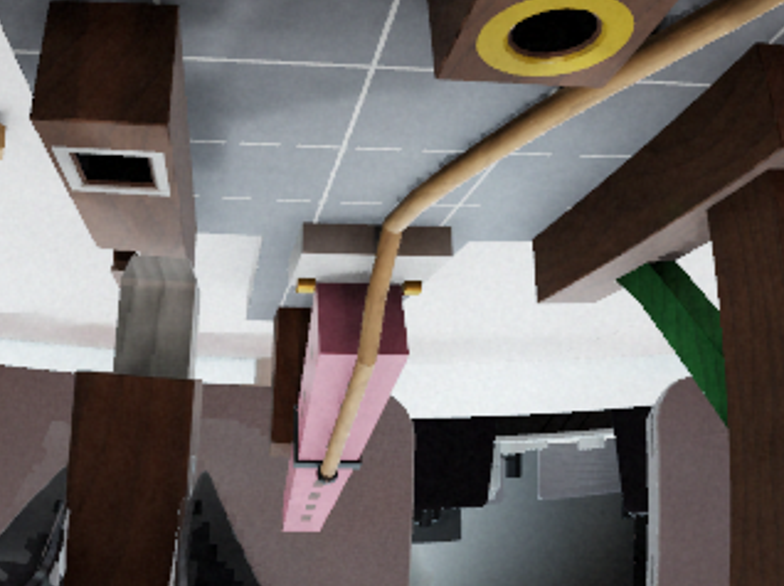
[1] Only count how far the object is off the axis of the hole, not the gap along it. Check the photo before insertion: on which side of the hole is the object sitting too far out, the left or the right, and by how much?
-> The right, 8.3 mm
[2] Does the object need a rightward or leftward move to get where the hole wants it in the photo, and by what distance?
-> Leftward, 8.3 mm
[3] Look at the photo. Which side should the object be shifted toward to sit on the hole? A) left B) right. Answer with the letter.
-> A
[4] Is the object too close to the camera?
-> Yes.
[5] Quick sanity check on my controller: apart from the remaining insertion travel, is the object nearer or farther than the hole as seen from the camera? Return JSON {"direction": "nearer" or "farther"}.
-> {"direction": "nearer"}
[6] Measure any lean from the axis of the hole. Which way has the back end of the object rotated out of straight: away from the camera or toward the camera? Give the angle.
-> Away from the camera, 6.0°
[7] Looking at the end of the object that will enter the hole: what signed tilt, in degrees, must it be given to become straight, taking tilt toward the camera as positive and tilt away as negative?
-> -6.0°
